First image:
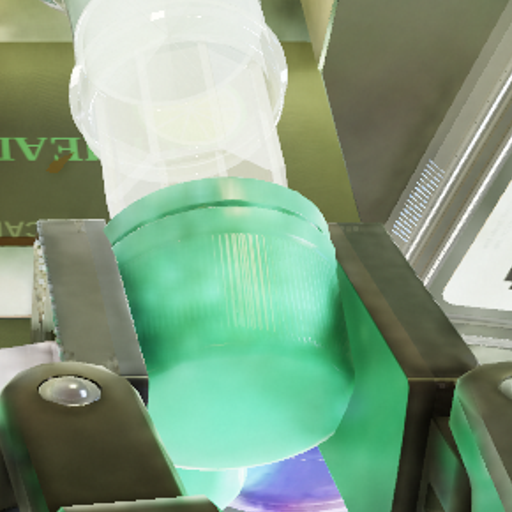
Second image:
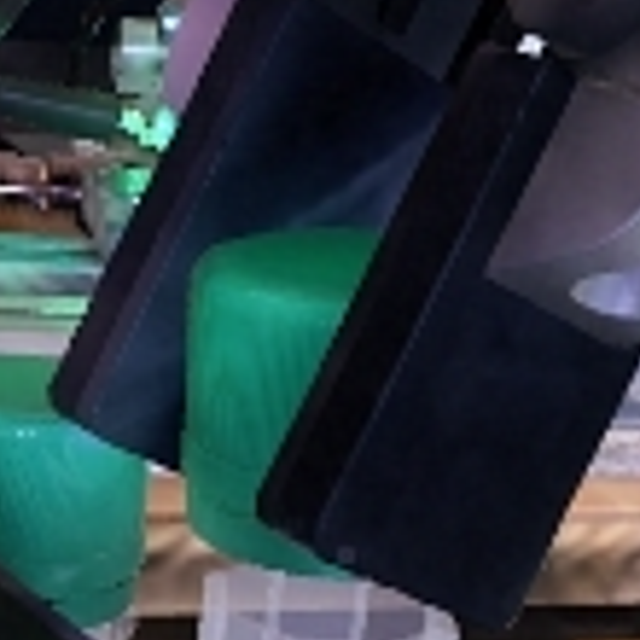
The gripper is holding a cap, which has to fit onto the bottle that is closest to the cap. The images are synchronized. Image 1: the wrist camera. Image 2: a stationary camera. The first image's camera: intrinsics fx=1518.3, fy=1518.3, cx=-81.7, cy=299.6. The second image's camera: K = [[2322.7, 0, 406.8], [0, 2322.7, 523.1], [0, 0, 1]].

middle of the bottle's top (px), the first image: (198, 207)
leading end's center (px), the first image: (209, 250)
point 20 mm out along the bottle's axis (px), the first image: (224, 347)
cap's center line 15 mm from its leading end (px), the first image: (225, 366)
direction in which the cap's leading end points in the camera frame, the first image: [0.00, -0.82, 0.58]
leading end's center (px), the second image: (347, 521)
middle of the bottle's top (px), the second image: (330, 602)
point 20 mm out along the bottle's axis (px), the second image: (364, 359)
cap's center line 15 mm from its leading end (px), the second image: (356, 337)
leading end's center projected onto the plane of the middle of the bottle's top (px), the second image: (336, 602)
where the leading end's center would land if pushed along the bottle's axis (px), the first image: (201, 204)

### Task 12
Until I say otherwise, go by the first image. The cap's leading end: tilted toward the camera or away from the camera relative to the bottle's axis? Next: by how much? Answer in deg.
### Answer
toward, 5 degrees

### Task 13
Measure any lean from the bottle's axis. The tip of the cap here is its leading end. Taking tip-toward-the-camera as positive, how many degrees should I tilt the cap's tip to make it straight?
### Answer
-5 degrees

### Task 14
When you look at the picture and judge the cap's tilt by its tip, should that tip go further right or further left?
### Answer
The tip should go further left.

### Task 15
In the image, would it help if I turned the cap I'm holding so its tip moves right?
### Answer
No

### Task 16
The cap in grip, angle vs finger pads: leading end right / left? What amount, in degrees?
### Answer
0 degrees
